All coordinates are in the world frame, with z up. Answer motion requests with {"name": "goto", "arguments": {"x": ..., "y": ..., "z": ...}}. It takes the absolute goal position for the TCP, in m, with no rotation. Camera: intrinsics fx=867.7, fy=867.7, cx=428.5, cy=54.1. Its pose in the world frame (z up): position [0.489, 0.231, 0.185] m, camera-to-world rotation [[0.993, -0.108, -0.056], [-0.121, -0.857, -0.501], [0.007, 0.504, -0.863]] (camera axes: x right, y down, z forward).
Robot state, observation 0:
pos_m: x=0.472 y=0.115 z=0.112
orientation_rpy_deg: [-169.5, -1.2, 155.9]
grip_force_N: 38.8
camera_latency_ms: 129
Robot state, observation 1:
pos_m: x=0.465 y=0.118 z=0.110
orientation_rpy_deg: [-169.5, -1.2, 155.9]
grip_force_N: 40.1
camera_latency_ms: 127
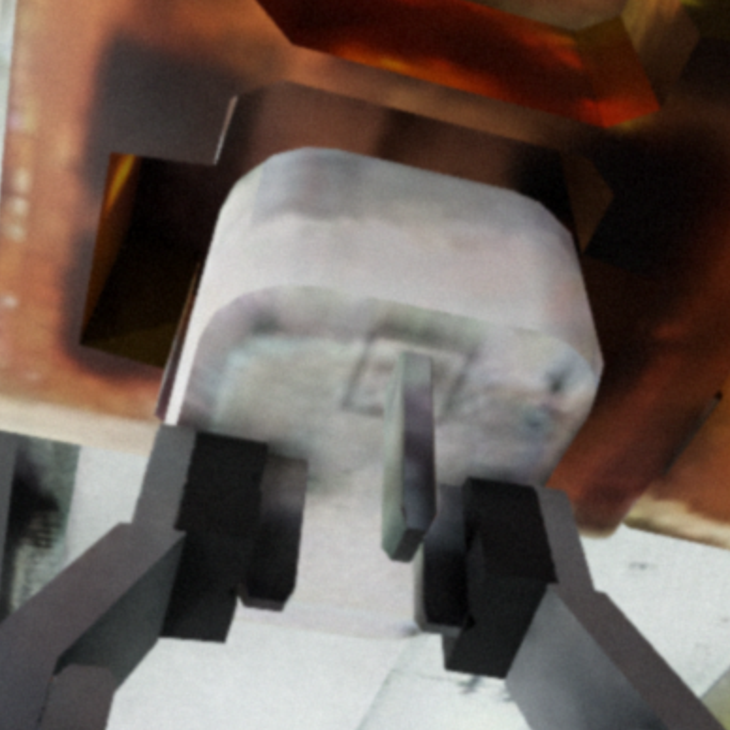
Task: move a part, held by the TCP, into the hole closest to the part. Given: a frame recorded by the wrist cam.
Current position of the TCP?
x=0.465 y=0.118 z=0.110
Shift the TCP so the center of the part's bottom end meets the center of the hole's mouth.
{"name": "goto", "arguments": {"x": 0.466, "y": 0.121, "z": 0.109}}
